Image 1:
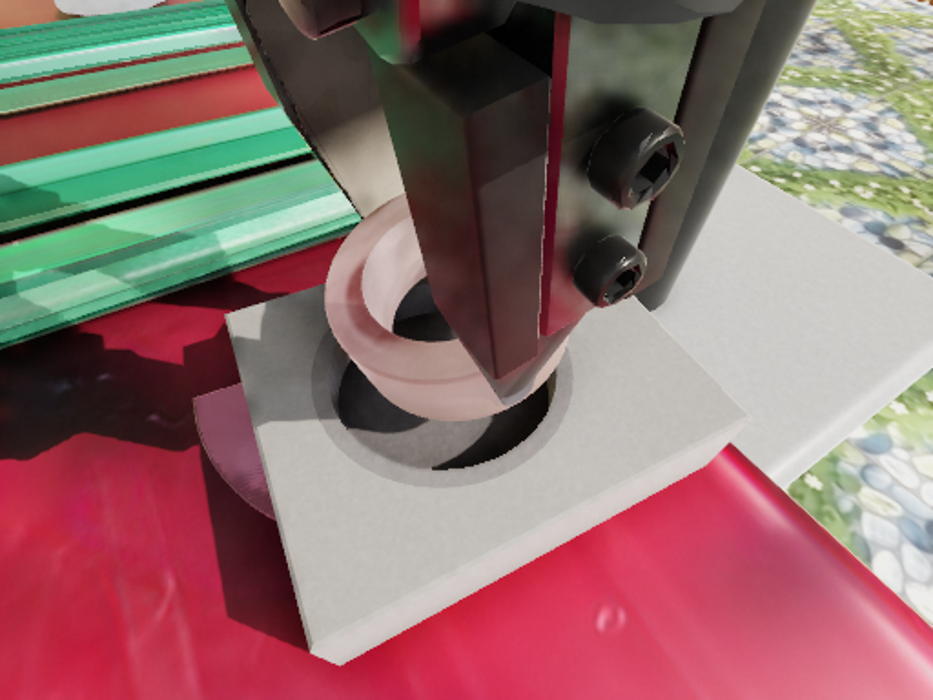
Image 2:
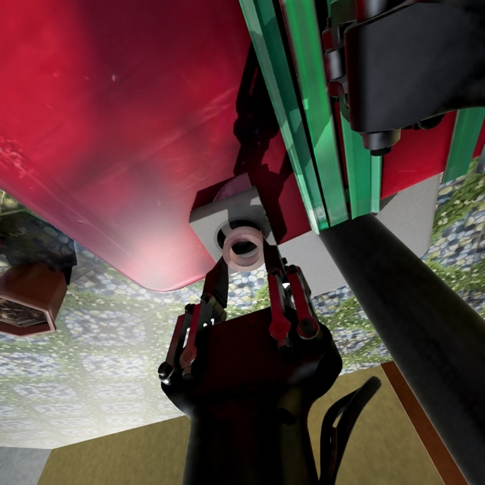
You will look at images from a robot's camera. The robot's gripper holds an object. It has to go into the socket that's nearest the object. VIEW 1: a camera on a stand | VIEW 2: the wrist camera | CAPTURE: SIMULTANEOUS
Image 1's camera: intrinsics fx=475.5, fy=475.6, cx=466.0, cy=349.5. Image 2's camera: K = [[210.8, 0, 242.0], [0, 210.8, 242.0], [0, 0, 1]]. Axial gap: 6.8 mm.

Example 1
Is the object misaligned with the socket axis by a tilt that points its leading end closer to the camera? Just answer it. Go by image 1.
No
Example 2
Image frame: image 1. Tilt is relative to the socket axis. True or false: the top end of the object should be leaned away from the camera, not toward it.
True
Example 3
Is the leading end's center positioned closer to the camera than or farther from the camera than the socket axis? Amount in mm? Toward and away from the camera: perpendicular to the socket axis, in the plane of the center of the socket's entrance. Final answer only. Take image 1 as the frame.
5 mm farther
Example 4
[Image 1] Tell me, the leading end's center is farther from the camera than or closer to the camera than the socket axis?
Farther
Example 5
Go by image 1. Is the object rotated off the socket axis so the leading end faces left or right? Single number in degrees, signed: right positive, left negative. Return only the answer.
11
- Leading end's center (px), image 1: (461, 320)
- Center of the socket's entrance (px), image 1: (443, 362)
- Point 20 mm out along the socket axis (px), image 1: (440, 292)
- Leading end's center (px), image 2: (245, 245)
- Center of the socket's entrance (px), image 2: (239, 238)
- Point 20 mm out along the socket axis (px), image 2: (241, 251)
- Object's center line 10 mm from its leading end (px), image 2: (245, 250)
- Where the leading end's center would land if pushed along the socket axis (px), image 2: (244, 241)
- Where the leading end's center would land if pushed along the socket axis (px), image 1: (461, 342)
